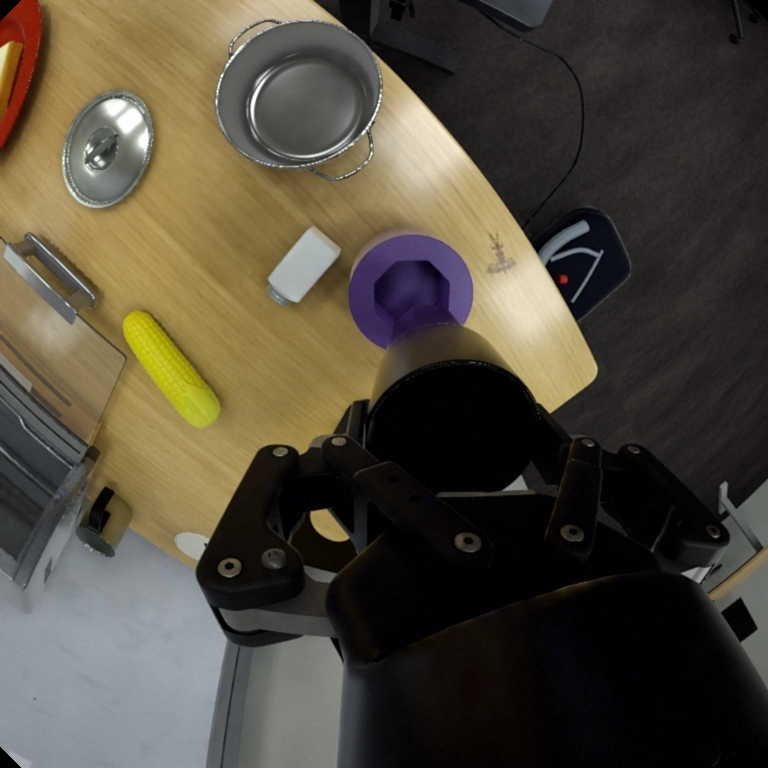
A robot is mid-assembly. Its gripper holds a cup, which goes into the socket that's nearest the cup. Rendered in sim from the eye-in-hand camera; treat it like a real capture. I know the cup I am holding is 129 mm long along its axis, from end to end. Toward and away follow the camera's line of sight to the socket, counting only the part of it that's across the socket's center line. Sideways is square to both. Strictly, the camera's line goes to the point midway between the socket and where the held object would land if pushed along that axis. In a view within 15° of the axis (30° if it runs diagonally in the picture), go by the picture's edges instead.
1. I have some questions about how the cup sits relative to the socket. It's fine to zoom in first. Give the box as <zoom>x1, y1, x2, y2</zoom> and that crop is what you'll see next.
<zoom>280, 190, 580, 490</zoom>
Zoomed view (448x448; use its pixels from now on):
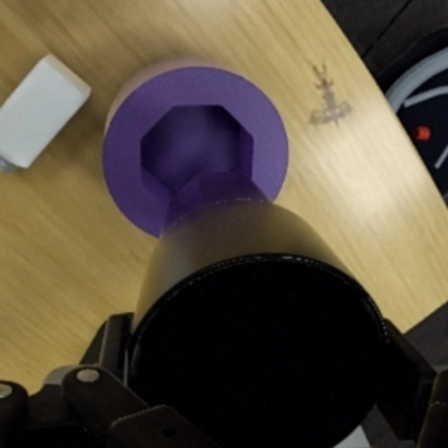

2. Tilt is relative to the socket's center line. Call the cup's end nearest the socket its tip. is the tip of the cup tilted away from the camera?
yes

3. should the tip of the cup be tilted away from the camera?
no

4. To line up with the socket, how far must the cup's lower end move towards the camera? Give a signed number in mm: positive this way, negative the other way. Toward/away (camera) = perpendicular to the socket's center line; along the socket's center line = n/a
20.9

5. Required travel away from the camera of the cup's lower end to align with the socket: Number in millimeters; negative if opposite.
-20.9

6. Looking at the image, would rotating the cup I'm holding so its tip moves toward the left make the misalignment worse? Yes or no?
No

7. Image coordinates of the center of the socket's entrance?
[197, 160]

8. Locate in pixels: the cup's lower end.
[220, 221]

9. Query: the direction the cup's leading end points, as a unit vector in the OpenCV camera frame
[0.02, -0.45, 0.89]

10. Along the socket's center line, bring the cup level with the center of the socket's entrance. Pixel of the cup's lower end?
[209, 194]

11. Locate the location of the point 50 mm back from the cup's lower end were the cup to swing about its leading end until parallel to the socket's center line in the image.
[240, 270]
